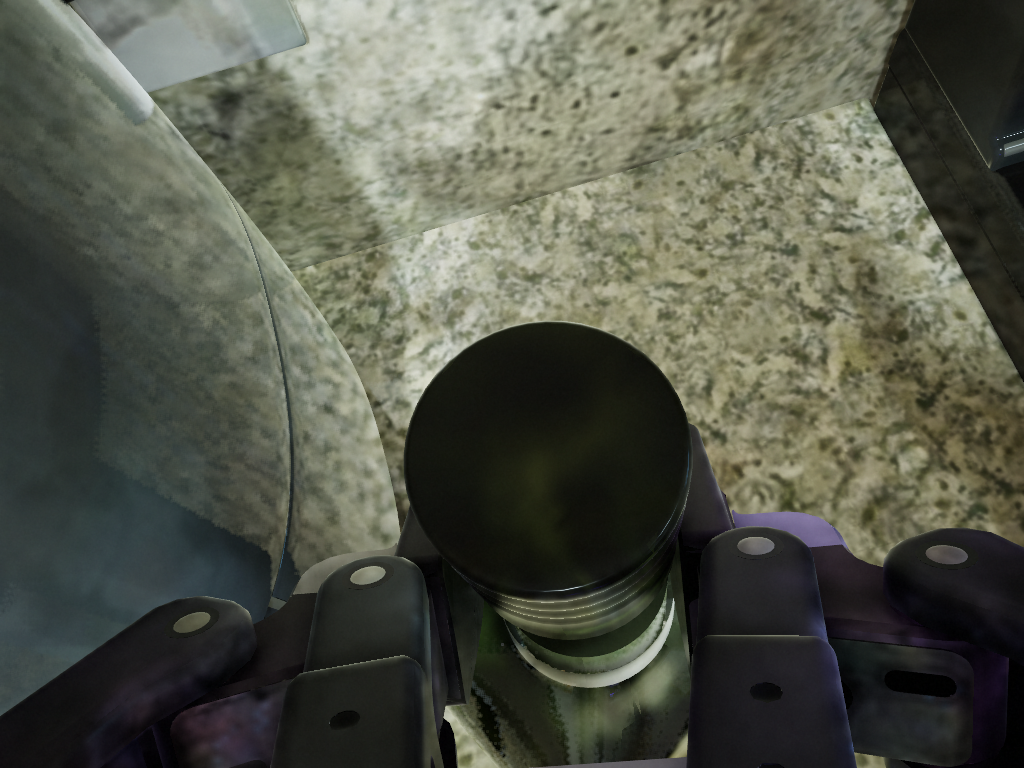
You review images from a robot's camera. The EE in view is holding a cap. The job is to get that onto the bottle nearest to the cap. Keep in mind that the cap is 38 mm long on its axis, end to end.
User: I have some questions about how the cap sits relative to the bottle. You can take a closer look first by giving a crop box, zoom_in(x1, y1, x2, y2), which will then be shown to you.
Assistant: zoom_in(330, 340, 750, 760)
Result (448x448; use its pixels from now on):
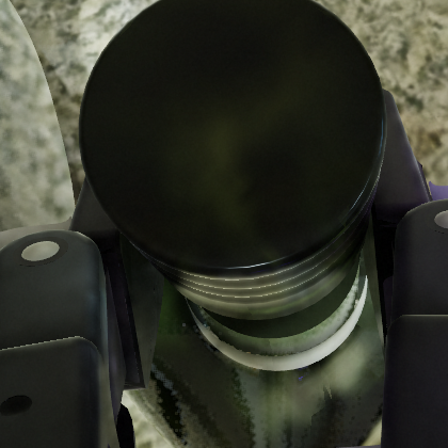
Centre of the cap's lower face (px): (253, 201)
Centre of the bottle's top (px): (268, 244)
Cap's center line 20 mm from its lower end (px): (242, 163)
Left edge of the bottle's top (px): (177, 246)
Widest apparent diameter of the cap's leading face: 231 px
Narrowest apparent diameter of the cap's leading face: 226 px
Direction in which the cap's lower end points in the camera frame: [0.12, 0.36, 0.93]
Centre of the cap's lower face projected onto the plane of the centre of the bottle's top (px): (261, 233)
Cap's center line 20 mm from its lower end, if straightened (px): (244, 159)
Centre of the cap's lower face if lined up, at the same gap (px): (262, 214)

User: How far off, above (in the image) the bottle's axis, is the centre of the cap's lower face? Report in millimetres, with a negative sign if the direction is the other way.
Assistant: 2

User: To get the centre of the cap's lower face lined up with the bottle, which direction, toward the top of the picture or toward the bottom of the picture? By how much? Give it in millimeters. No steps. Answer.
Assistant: 2 mm down

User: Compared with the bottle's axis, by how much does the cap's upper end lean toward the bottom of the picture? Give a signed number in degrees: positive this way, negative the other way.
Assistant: 1
